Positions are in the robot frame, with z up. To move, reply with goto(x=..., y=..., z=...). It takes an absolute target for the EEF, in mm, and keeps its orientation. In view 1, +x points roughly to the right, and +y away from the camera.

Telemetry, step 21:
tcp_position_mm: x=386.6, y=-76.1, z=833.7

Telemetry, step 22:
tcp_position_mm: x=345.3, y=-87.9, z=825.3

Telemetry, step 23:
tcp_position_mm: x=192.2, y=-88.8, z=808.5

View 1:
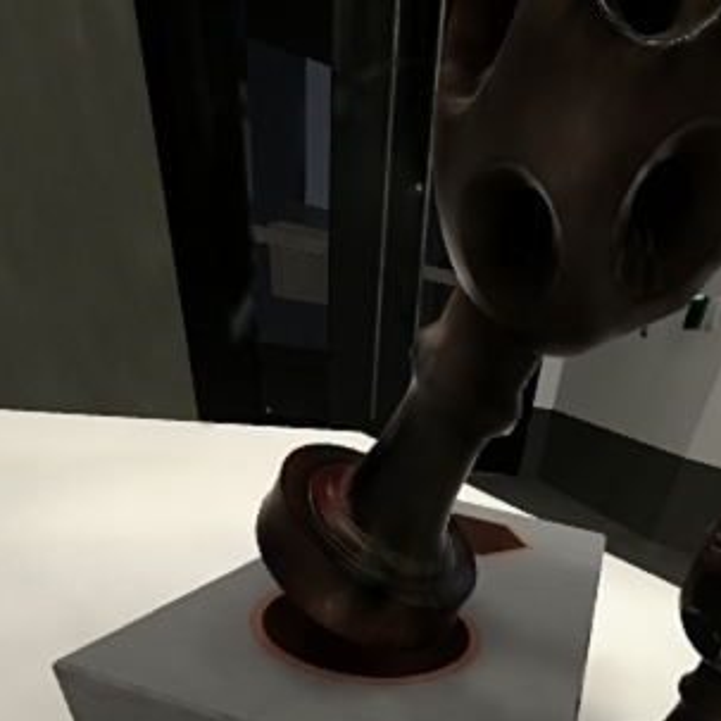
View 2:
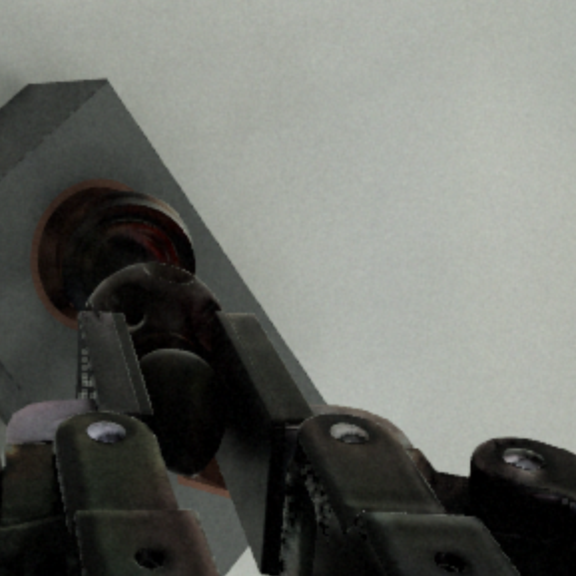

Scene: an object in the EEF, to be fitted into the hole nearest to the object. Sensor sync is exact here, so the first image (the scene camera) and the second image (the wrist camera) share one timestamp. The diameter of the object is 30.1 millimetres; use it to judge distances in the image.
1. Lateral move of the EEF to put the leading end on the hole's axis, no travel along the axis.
goto(x=193.9, y=-90.4, z=808.5)
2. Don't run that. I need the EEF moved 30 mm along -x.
goto(x=162.2, y=-88.8, z=808.5)
